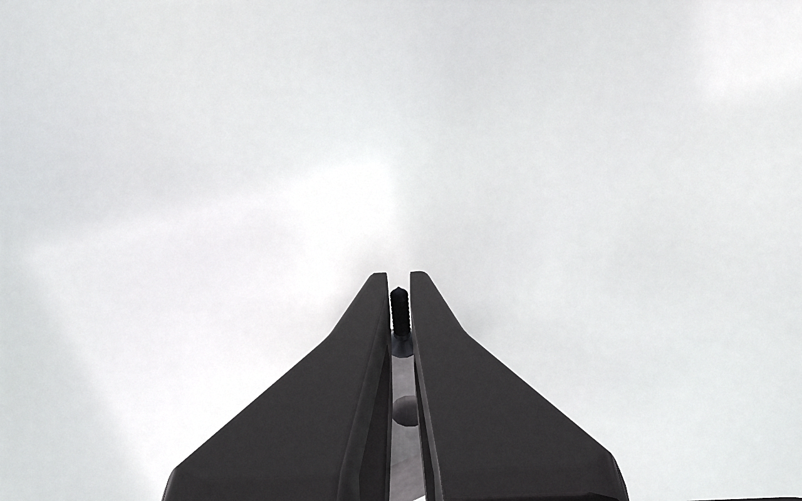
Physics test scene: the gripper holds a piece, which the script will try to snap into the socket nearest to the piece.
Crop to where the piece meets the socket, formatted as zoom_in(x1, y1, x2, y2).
zoom_in(310, 250, 550, 490)
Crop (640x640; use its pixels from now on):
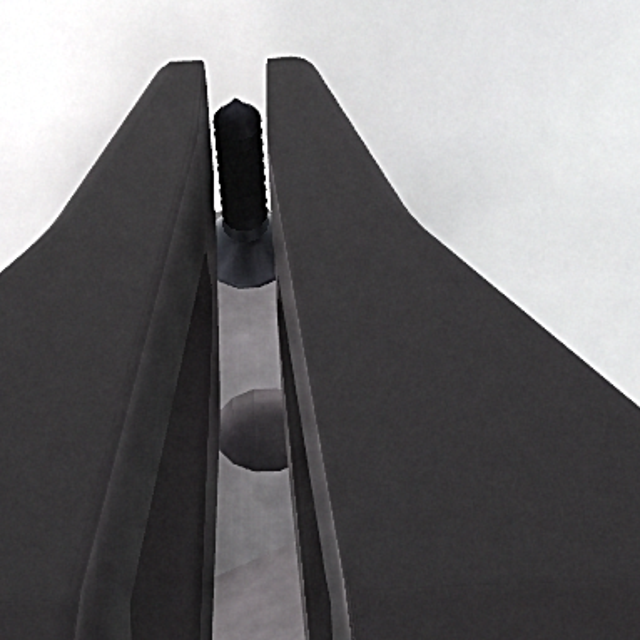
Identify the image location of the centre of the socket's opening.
[266, 429]
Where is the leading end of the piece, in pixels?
[248, 250]
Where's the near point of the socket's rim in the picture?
[268, 472]
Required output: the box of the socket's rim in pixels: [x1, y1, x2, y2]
[213, 388, 319, 471]
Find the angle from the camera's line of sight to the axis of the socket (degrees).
39
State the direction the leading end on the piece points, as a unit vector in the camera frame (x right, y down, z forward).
[0.05, 0.66, 0.75]
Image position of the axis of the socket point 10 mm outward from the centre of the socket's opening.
[262, 347]
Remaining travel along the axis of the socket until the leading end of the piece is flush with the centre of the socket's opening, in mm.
16.7 mm
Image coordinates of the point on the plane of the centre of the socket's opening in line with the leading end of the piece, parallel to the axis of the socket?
[254, 390]
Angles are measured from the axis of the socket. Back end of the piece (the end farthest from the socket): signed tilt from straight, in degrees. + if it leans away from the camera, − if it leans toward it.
-9°
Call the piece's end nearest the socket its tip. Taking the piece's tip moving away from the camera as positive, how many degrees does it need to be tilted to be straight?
-9°
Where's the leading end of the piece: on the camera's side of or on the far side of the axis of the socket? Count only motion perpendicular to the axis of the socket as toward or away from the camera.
Far side
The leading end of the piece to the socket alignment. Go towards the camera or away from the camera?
Towards
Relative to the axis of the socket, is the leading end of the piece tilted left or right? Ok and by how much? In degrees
1° right
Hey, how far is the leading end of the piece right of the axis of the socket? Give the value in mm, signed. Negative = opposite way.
-0.8
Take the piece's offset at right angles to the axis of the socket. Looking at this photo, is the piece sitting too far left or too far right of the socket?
It's sitting too far left.
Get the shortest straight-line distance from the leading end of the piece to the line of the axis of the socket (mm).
4.2
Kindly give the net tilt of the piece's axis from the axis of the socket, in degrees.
9
